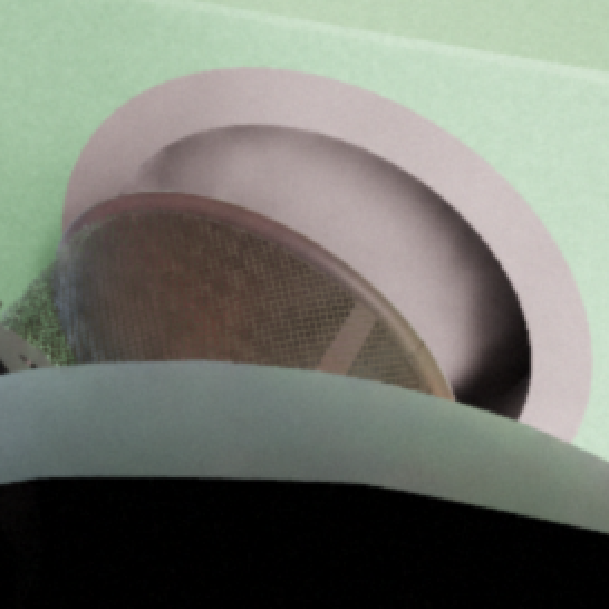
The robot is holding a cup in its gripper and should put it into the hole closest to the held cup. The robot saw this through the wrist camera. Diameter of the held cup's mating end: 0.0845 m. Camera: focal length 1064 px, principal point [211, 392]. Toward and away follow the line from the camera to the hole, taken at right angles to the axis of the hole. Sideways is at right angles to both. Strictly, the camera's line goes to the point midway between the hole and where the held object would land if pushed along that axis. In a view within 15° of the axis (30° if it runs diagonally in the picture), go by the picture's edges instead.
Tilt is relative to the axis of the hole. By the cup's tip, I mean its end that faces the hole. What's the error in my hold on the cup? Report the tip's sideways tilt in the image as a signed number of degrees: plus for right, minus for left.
1.9°
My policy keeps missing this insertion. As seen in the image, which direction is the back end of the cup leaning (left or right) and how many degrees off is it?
Left, 1.9 degrees
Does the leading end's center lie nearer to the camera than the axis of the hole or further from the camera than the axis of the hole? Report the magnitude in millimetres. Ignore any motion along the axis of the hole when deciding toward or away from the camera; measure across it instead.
further, 3 mm
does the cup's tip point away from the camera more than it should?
no
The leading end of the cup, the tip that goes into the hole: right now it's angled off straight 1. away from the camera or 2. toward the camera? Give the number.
2
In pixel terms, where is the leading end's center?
[248, 375]
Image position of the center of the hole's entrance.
[302, 329]
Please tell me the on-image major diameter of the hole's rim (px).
459 px
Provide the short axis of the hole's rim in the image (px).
322 px
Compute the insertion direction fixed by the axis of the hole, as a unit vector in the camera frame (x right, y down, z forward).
[0.44, -0.65, 0.62]
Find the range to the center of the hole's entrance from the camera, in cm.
20.4 cm
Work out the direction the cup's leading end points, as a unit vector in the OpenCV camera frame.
[0.50, -0.69, 0.52]
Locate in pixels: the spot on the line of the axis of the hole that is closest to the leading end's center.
[273, 376]
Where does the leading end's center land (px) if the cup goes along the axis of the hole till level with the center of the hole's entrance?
[278, 329]
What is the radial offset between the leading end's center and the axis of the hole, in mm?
5 mm
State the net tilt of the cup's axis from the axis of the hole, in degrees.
7.4 degrees
